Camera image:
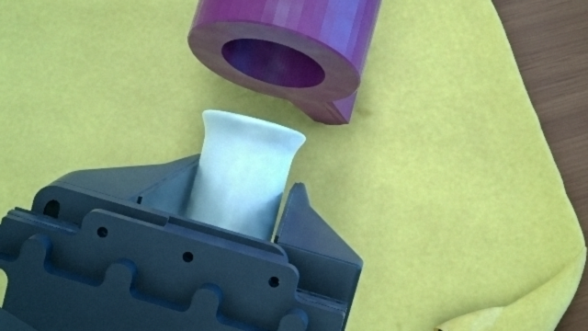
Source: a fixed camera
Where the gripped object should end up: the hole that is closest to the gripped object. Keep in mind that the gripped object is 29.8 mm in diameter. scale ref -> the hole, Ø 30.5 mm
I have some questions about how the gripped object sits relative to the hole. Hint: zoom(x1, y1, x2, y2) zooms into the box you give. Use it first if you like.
zoom(100, 0, 400, 300)
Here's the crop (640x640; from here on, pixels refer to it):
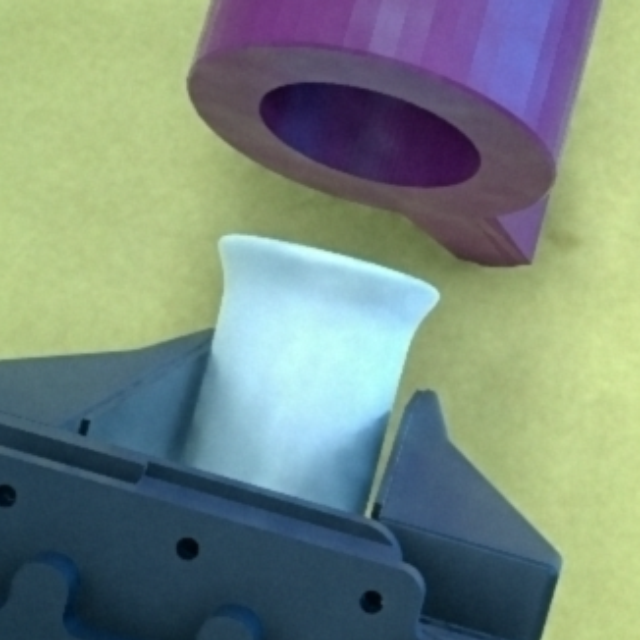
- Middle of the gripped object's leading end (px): [331, 262]
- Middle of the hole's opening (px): [369, 136]
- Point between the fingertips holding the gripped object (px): [318, 406]
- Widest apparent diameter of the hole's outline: 230 px
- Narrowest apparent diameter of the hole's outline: 88 px
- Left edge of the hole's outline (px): [259, 104]
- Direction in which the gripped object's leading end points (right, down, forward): [0.24, -0.97, 0.07]
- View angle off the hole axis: 67.6°
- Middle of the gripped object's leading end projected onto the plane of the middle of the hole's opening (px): [366, 136]
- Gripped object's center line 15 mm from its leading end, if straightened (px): [301, 366]

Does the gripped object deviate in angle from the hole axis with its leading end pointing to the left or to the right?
Left

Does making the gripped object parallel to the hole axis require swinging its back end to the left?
Yes

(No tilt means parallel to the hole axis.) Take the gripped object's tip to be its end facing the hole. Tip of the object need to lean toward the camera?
No

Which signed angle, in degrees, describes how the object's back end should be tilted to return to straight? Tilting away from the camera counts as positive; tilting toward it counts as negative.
-14.9°

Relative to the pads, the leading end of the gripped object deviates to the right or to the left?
Left

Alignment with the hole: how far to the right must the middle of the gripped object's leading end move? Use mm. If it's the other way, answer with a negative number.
0

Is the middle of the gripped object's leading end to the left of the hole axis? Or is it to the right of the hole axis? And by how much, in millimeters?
0 mm

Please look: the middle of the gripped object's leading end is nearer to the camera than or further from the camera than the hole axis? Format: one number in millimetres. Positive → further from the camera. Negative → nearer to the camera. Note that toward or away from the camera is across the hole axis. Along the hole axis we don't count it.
0
